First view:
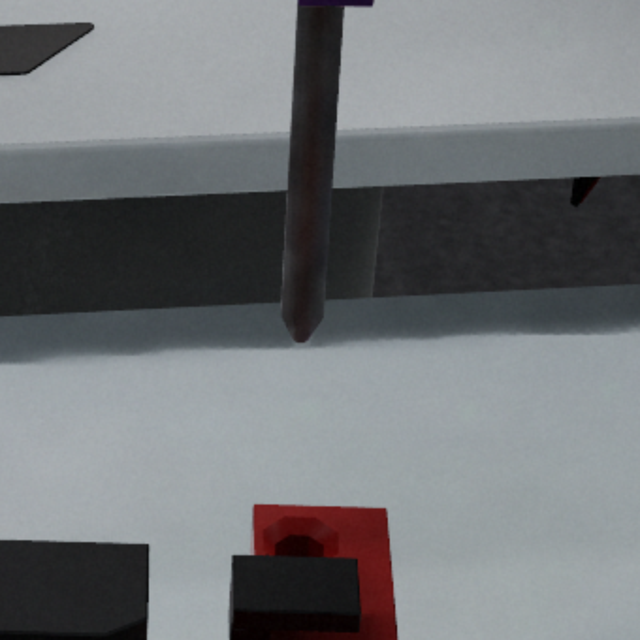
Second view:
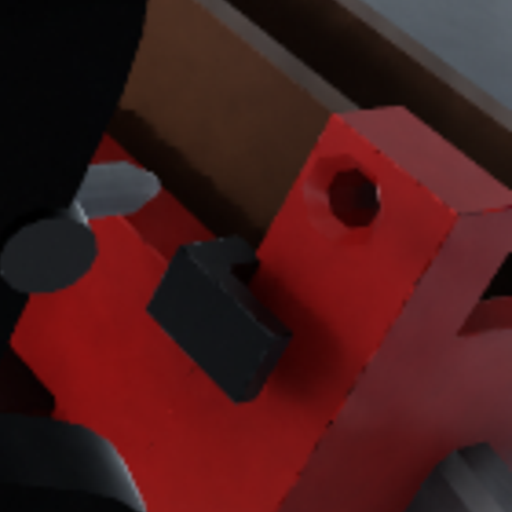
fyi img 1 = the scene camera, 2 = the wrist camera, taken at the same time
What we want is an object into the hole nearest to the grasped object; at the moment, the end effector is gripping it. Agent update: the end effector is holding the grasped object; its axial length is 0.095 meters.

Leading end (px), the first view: (300, 339)
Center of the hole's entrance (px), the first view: (300, 541)
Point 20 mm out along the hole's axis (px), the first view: (309, 438)
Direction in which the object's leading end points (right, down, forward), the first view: [-0.02, 0.76, 0.65]
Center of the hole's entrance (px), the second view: (342, 200)
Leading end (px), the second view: (154, 184)
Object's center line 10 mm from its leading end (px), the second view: (89, 192)
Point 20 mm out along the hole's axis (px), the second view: (230, 218)
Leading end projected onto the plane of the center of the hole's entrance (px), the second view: (349, 156)
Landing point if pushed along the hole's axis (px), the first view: (285, 517)
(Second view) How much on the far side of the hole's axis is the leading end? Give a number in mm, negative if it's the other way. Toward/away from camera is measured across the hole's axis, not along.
-2.4
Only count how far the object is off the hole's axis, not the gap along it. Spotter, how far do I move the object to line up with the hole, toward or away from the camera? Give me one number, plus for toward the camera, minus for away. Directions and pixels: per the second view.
-2.4 mm
